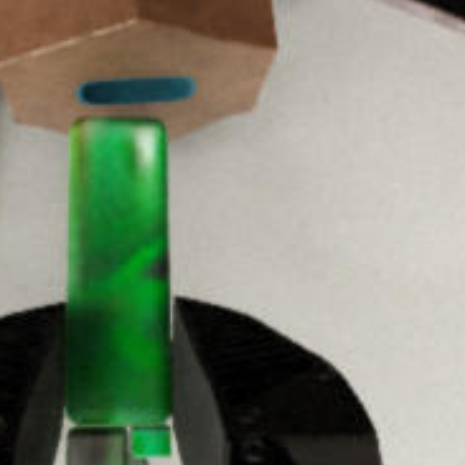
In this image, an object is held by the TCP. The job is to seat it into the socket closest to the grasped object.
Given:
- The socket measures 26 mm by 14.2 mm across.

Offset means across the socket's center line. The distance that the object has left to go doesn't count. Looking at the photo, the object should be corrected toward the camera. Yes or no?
Yes
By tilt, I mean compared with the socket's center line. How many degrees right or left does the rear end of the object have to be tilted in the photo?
4.1° right.
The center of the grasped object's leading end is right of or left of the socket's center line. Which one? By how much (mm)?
left, 4.7 mm
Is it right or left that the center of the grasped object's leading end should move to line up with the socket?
right
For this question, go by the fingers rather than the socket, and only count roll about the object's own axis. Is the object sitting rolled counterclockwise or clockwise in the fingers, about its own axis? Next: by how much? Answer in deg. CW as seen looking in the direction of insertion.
clockwise, 1.6 degrees
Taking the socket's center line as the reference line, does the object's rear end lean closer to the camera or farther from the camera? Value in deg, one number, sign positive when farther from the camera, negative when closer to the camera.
3.9
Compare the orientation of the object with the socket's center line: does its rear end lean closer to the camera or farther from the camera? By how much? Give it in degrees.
farther, 3.9 degrees
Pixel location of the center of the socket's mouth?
[136, 91]
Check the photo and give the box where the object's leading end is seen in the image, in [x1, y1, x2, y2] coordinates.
[73, 113, 163, 125]
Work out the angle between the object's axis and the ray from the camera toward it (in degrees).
73.6 degrees
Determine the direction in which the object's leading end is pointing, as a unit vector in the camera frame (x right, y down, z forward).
[0.00, -0.96, 0.28]
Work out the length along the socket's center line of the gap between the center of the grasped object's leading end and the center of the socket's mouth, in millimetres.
6.0 mm
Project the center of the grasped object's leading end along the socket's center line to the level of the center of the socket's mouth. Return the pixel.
[117, 96]
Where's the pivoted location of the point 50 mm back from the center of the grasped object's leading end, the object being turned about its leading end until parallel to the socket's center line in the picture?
[131, 335]
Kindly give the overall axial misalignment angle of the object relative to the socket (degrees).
5.6 degrees
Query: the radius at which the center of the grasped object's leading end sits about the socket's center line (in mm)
5.3 mm
